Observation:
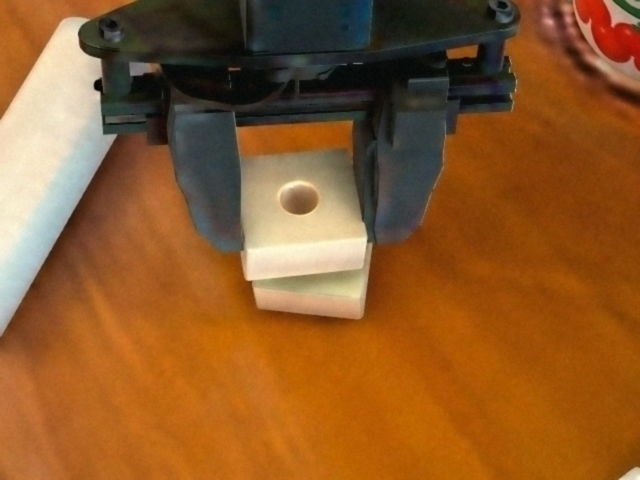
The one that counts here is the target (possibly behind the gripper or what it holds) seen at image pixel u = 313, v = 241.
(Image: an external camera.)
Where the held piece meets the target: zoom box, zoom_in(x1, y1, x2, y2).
zoom_in(160, 80, 440, 360)
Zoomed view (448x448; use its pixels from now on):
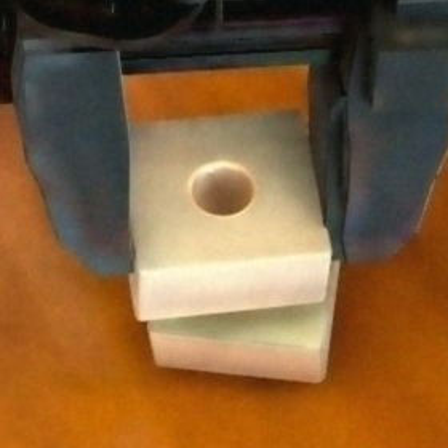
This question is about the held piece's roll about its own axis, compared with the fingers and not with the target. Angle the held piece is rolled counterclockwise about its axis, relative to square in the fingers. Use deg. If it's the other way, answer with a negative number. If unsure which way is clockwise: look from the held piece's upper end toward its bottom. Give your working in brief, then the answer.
Across its bottom, its midline runs from [123, 248] to [310, 229]
Square in the fingers, that would run from [123, 244] to [311, 232]
So it's rolled about 3° counterclockwise
So: 3
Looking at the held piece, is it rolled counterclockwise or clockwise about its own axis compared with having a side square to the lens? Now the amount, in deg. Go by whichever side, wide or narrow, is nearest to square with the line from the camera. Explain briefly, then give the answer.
Across its bottom, its midline runs from [123, 248] to [310, 229]
Square to the camera, that would run from [123, 231] to [311, 246]
So it's rolled about 13° counterclockwise
So: 13° counterclockwise
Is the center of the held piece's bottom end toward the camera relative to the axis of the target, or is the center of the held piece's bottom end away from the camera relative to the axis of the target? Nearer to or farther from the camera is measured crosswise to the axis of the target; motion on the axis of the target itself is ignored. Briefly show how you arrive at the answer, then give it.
Bottom at [217, 238], target at [245, 258]
Gap along the axis ≈ 6.6 mm
Pushed straight on, it lands at [219, 255]
Its miss has a component of 6.1 px away from the camera
Scale that way ≈ 5.41 px/mm
Offset = 6.1 / 5.41 = 1.1 mm
So: away
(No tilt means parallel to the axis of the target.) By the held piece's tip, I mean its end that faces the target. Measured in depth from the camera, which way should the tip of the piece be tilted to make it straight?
Away from the camera
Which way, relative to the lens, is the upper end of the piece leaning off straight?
Away from the lens
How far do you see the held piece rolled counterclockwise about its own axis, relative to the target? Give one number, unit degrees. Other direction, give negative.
17
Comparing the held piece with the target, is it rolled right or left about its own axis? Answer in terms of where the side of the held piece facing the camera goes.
right
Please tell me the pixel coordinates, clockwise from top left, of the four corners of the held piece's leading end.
[112, 175], [295, 158], [326, 303], [135, 323]
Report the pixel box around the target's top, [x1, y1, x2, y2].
[144, 169, 344, 351]
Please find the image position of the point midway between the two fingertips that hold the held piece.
[217, 212]
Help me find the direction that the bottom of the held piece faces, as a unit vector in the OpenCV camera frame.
[-0.06, 0.56, 0.83]
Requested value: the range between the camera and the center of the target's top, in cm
42.1 cm
